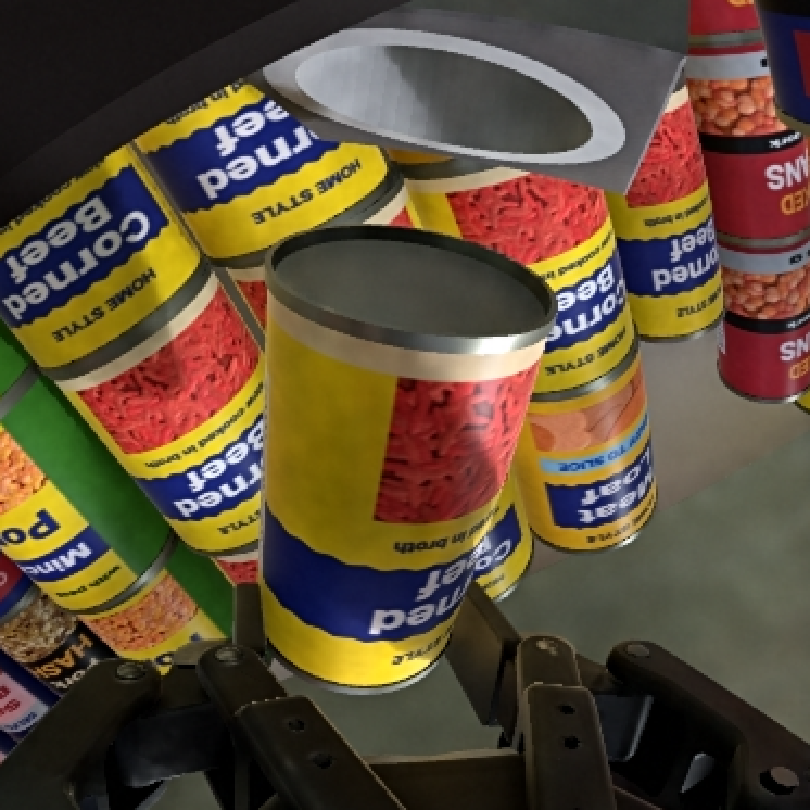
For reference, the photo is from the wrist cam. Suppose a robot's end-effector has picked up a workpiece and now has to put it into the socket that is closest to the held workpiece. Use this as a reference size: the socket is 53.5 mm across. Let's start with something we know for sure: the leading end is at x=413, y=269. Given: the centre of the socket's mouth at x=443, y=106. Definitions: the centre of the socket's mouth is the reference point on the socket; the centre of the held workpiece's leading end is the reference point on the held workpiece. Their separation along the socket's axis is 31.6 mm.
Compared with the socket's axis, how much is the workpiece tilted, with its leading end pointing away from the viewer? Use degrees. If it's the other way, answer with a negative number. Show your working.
If it were straight, the workpiece would be seen about 86° from end-on
It's seen about 110° from end-on
Its rear end leans 110 - 86 = 24° away from the viewer, so its leading end points toward the viewer
Final answer: -24
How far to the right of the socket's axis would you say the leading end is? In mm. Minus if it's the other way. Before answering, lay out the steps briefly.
Leading end at x=413, y=269, socket at x=443, y=106
Gap along the axis ≈ 31.6 mm
Pushed straight in, it lands at x=441, y=105
Its miss has a component of 2.7 px to the left
Scale that way ≈ 5.61 px/mm
Offset = 2.7 / 5.61 = 0.5 mm
Final answer: -0.5
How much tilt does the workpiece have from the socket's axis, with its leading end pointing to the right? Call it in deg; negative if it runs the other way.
-3
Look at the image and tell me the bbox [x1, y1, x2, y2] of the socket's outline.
[295, 45, 592, 154]
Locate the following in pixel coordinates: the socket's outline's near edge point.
x=451, y=51
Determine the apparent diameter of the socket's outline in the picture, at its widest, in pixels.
303 px
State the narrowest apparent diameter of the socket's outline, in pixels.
91 px
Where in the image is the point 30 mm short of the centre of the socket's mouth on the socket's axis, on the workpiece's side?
x=417, y=261
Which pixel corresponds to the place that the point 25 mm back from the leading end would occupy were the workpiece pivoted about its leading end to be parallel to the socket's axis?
x=385, y=403
